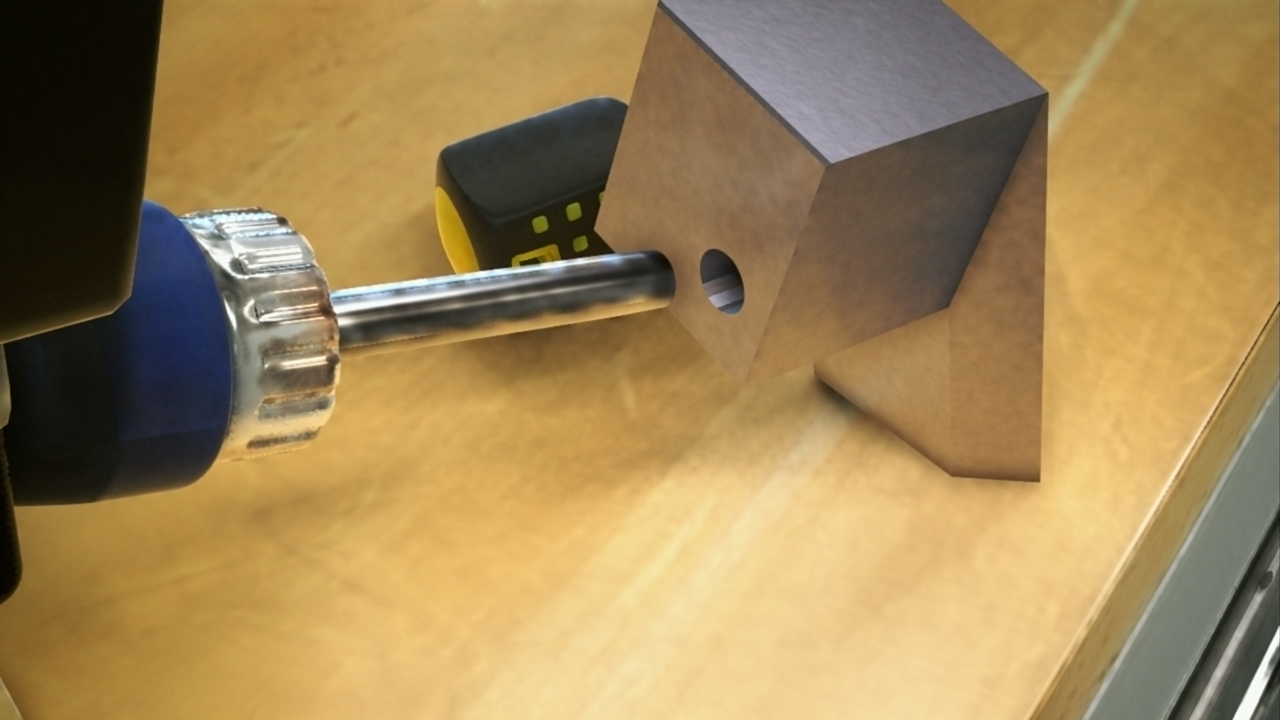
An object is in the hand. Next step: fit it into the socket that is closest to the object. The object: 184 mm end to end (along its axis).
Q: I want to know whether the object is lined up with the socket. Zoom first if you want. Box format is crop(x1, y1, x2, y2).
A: crop(470, 100, 800, 430)
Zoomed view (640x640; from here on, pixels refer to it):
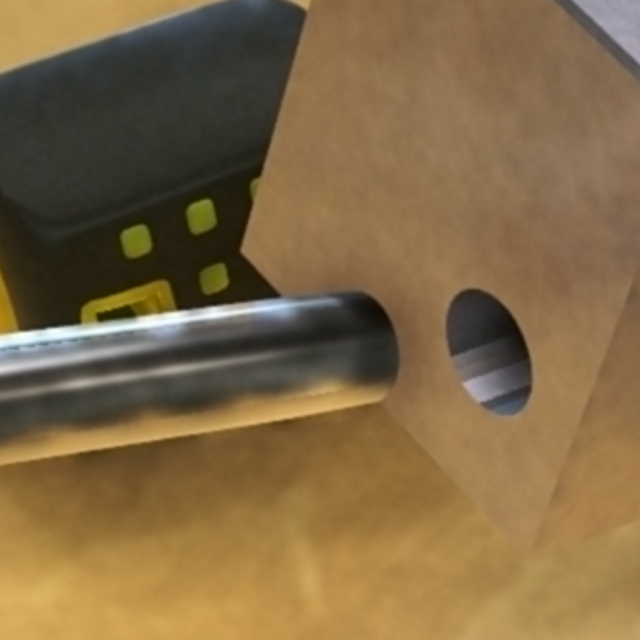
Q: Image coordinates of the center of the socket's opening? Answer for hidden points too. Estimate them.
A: [488, 352]
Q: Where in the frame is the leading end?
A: [363, 347]
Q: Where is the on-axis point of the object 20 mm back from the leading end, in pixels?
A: [129, 376]
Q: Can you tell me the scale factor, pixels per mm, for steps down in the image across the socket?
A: 14.3
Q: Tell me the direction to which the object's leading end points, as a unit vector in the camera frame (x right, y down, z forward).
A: [0.77, -0.12, 0.62]
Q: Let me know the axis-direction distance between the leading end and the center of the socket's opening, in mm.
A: 9 mm
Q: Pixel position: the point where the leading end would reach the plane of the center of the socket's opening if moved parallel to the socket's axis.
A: [459, 313]
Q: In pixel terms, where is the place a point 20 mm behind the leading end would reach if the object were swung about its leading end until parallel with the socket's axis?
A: [129, 428]
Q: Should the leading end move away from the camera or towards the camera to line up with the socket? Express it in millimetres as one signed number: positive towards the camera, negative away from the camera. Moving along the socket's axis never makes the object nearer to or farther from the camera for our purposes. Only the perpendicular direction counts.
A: +2
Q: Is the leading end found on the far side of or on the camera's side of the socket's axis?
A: far side
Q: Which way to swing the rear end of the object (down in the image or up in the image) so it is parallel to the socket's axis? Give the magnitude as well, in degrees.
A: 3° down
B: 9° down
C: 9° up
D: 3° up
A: B
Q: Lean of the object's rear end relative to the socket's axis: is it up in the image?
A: yes
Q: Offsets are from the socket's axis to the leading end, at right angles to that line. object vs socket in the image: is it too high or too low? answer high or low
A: high
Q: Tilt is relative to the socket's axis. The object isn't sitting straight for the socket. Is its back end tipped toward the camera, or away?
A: Toward
